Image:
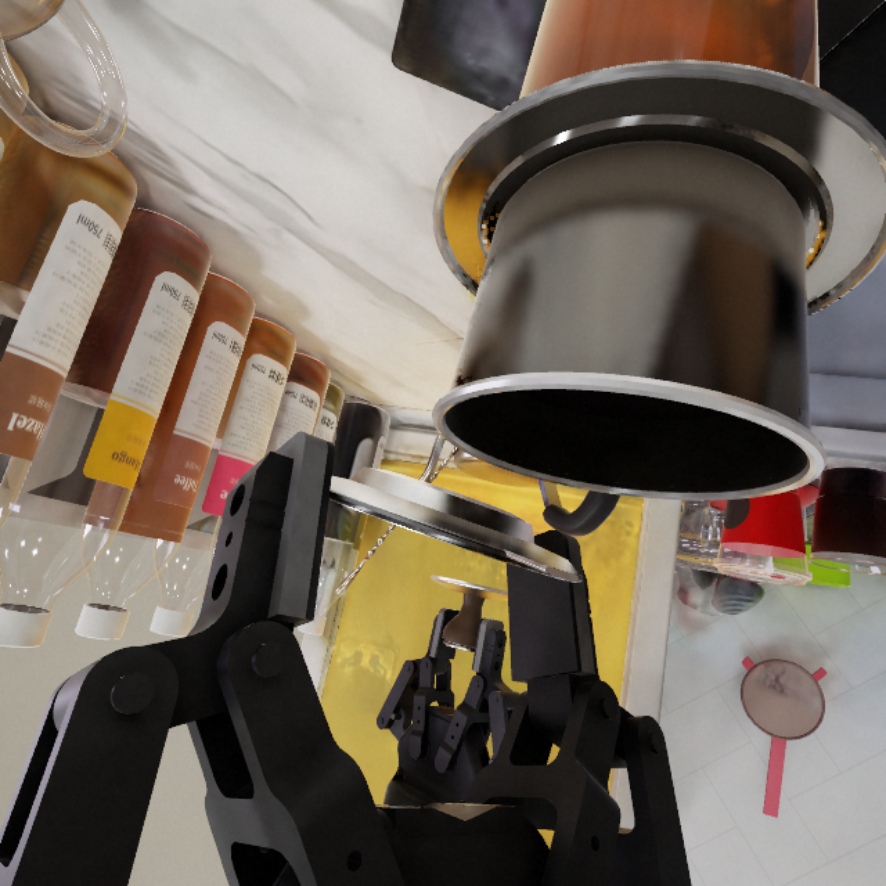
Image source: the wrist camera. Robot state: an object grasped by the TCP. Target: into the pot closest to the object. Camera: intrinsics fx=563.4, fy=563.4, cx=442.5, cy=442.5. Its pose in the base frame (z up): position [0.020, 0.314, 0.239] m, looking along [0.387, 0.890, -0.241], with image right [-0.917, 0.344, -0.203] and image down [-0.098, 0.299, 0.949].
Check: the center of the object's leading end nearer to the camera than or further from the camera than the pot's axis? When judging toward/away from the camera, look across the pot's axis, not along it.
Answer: Further
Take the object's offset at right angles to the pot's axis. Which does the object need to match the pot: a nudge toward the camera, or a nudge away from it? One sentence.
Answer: It needs a nudge toward the camera.
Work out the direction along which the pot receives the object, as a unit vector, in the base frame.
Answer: [0.00, 0.00, -1.00]
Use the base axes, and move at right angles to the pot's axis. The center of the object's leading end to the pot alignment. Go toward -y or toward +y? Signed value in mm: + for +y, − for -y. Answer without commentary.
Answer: -12
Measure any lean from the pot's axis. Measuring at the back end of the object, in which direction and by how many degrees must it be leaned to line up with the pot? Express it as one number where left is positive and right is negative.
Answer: -8°
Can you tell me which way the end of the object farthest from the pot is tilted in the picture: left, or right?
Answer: Left
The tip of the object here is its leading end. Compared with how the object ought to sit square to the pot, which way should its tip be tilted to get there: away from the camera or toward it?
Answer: Away from the camera
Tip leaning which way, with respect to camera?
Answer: Toward the camera.
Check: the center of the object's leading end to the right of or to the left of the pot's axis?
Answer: Left
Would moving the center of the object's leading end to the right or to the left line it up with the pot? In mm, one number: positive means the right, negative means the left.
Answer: 34
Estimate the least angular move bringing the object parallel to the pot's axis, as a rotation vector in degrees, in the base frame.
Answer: [4, -9, 0]
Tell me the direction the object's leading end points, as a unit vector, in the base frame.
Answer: [-0.16, -0.07, -0.98]
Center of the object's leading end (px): [448, 492]
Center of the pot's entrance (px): [607, 456]
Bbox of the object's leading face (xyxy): [363, 462, 534, 521]
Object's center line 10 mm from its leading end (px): [435, 531]
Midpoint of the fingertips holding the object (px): [437, 499]
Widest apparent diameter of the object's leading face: 180 px
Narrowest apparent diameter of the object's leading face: 6 px
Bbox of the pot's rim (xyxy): [442, 390, 809, 498]
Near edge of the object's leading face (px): [435, 484]
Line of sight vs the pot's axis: 75 degrees
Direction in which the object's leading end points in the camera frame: [0.33, -0.94, 0.11]
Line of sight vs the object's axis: 88 degrees
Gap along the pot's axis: 10 mm
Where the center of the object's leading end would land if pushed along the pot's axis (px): [456, 453]
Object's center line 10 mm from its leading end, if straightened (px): [440, 532]
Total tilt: 10 degrees
